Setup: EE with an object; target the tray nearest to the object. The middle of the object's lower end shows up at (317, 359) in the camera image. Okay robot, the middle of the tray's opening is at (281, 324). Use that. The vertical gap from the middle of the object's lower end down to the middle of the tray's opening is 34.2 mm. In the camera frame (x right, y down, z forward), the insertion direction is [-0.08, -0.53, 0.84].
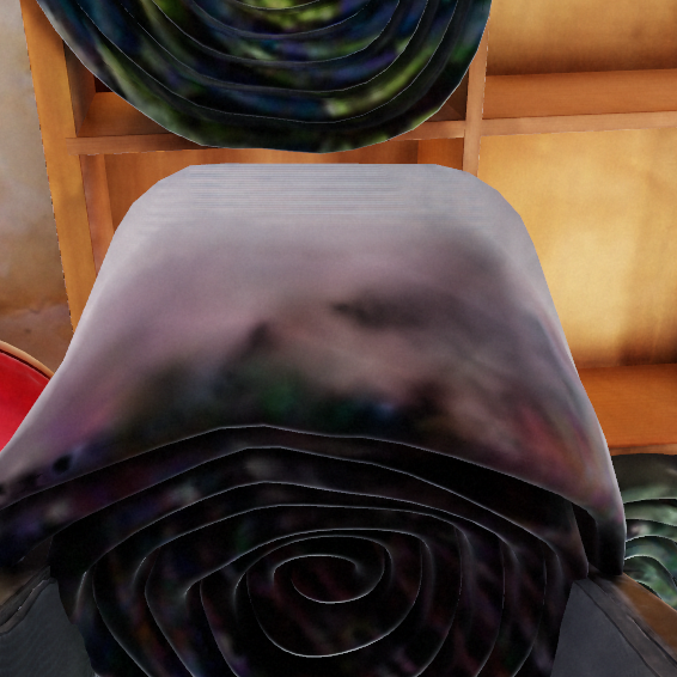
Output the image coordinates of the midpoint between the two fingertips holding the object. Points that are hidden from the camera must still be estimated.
(319, 522)
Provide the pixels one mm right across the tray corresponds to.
4.3
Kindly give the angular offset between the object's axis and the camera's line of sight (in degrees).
35 degrees
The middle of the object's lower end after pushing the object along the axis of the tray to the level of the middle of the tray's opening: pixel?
(300, 292)
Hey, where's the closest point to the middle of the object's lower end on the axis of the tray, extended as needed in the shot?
(294, 394)
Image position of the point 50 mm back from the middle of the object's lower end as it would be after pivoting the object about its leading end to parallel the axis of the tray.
(354, 505)
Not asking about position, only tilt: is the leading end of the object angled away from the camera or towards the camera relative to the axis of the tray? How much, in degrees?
towards, 7 degrees
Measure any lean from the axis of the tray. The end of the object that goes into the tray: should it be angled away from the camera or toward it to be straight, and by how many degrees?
Away from the camera, 7°
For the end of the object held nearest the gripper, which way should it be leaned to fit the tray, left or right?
right
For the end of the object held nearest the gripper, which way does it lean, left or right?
left
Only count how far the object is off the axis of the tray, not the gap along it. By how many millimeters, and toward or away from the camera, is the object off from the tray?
6.5 mm toward the camera.
